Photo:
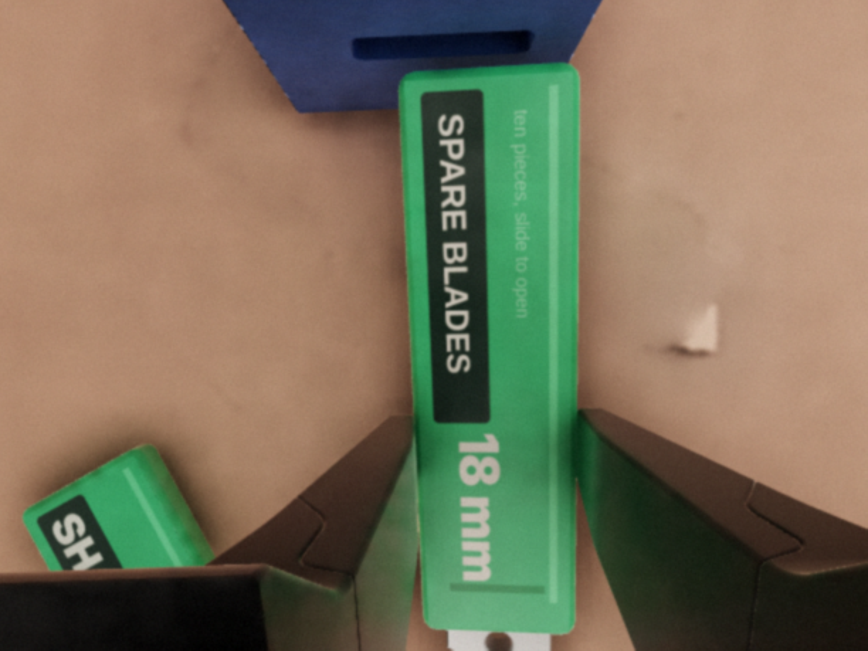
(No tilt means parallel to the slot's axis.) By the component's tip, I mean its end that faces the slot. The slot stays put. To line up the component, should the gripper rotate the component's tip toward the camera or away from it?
Rotate the tip 13.2° away from the camera.

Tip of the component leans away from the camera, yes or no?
No

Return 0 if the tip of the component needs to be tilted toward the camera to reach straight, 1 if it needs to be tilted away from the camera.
1

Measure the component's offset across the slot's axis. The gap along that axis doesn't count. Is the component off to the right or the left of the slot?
It's off to the right.

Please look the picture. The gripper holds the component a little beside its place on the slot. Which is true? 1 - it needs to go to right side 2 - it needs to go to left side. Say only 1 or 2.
2

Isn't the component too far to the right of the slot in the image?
Yes
